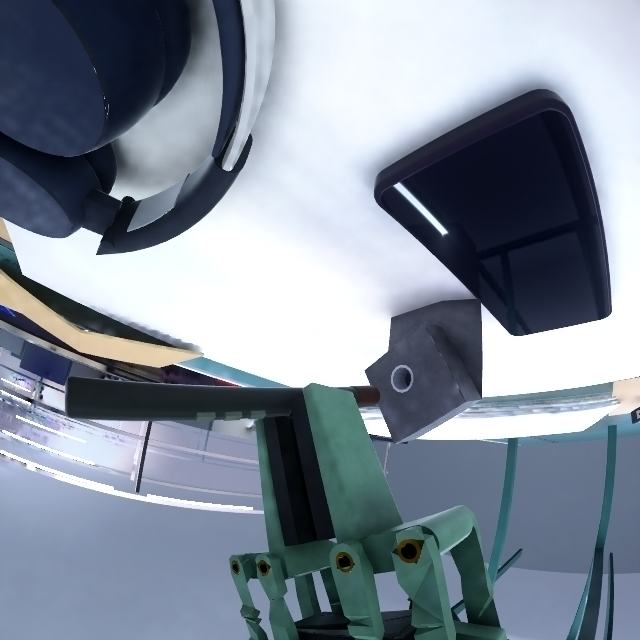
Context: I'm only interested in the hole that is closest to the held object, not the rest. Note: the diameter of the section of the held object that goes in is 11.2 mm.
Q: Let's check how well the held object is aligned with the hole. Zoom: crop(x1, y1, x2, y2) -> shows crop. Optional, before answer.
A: crop(340, 340, 440, 440)
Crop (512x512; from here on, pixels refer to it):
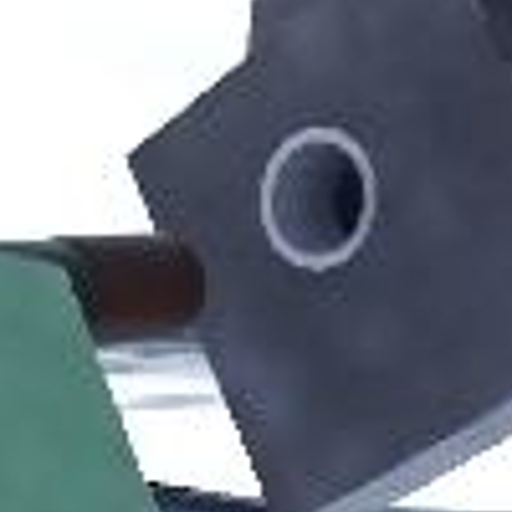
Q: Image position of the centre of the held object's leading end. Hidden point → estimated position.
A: (164, 285)
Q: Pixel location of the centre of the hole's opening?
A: (316, 198)
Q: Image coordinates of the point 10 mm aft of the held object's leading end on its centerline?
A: (111, 290)
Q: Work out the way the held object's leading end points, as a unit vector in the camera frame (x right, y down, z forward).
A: [0.65, 0.15, 0.74]
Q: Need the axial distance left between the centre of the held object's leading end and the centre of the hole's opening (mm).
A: 27 mm
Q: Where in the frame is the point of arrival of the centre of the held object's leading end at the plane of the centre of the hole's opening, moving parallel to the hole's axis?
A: (319, 282)
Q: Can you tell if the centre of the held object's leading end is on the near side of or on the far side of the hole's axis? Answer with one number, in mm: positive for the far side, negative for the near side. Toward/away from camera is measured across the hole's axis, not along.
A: -1
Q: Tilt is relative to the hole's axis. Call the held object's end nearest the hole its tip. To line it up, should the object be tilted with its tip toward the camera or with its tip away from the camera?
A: Tilt it 10.0° with its tip toward the camera.
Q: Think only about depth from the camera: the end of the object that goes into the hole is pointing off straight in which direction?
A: Away from the camera
